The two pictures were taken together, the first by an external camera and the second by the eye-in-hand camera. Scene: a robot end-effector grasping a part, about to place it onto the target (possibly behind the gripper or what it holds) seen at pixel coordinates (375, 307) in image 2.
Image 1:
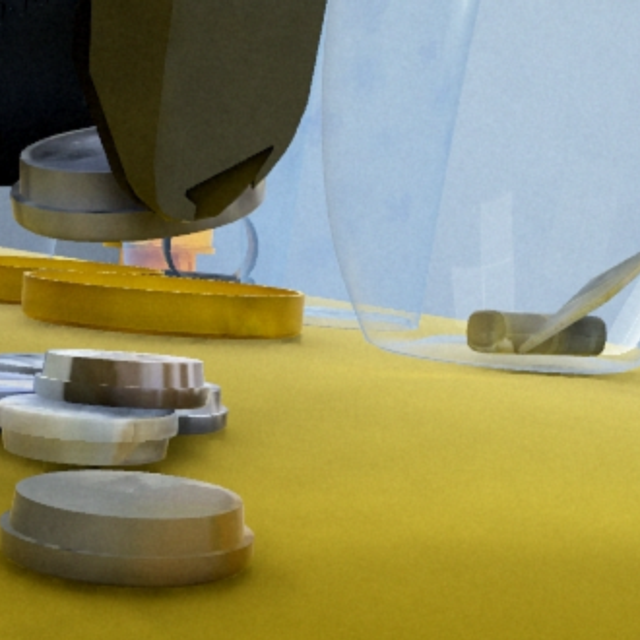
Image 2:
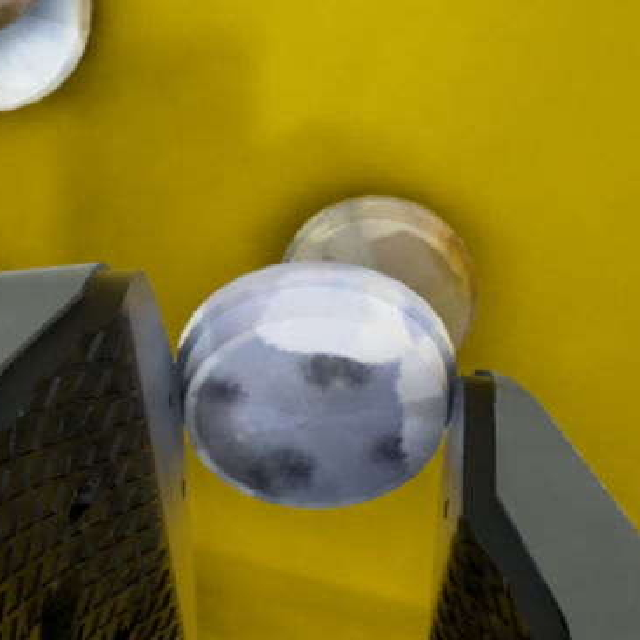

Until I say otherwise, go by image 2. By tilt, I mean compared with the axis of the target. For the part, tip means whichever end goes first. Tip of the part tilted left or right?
Left
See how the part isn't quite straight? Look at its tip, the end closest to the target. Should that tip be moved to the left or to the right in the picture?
Right
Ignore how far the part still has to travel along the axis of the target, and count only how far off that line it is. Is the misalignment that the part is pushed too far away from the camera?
No
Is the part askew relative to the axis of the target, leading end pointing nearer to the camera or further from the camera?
nearer
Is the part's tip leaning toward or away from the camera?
It's leaning toward the camera.
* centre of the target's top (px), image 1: [130, 491]
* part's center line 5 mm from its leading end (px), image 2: [315, 408]
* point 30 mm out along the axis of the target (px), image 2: [373, 424]
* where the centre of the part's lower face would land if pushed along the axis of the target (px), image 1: [124, 478]
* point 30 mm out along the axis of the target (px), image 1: [148, 191]
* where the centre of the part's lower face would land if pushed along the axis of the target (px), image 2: [331, 272]
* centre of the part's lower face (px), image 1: [141, 207]
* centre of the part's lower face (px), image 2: [315, 370]
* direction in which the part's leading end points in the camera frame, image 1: [0.06, 0.90, 0.42]
